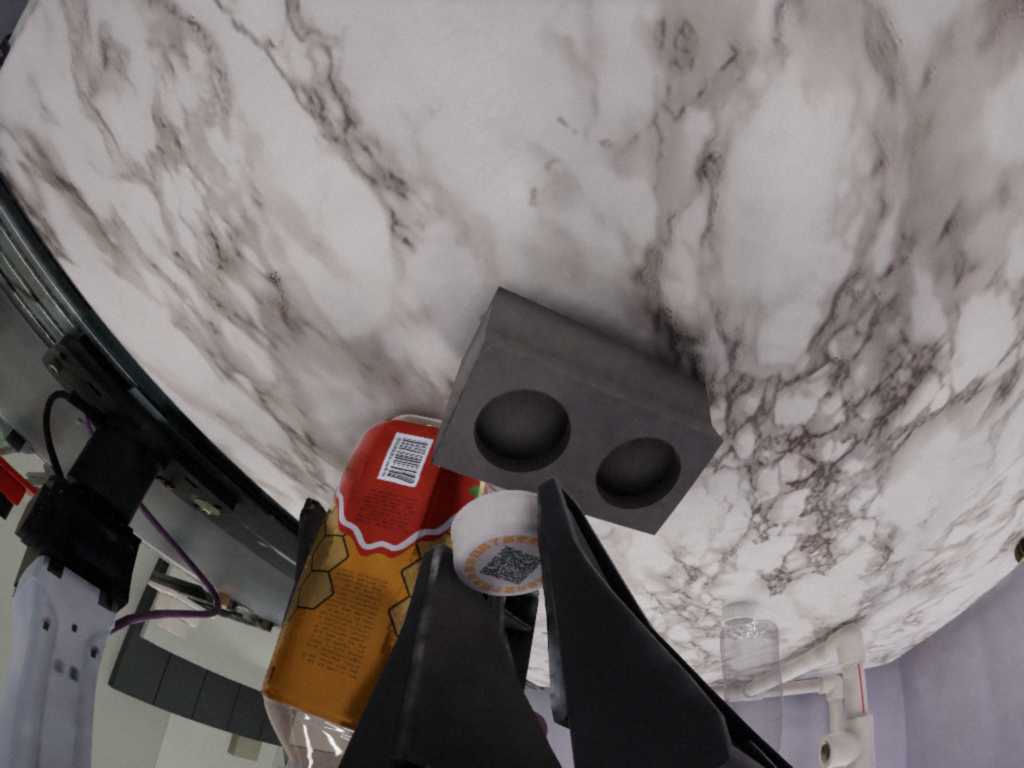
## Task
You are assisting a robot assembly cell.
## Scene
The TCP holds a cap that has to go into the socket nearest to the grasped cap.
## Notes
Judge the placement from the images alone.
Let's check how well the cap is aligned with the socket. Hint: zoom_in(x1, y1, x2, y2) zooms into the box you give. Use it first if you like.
zoom_in(320, 330, 650, 660)
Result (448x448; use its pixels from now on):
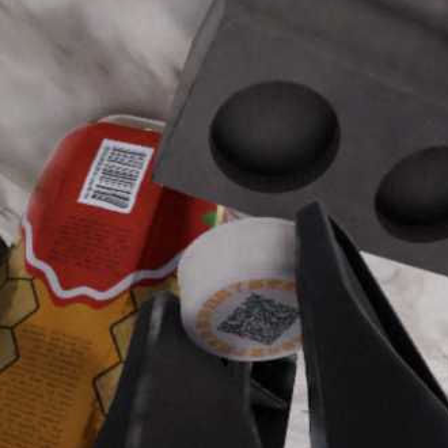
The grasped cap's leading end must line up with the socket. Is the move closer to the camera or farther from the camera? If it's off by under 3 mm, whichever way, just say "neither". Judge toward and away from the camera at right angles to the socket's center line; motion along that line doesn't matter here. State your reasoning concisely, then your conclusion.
Leading end at [254, 271], socket at [275, 140]
Gap along the axis ≈ 35.7 mm
Pushed straight in, it lands at [251, 172]
Its miss has a component of 30.7 px farther from the camera
Scale that way ≈ 3.48 px/mm
Offset = 30.7 / 3.48 = 8.8 mm
So: closer
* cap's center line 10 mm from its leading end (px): [259, 310]
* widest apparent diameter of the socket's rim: 132 px
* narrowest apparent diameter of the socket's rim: 112 px
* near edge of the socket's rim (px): [271, 80]
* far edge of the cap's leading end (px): [258, 317]
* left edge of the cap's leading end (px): [178, 278]
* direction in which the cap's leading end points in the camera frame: [-0.10, -0.51, 0.85]
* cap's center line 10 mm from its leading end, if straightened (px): [255, 306]
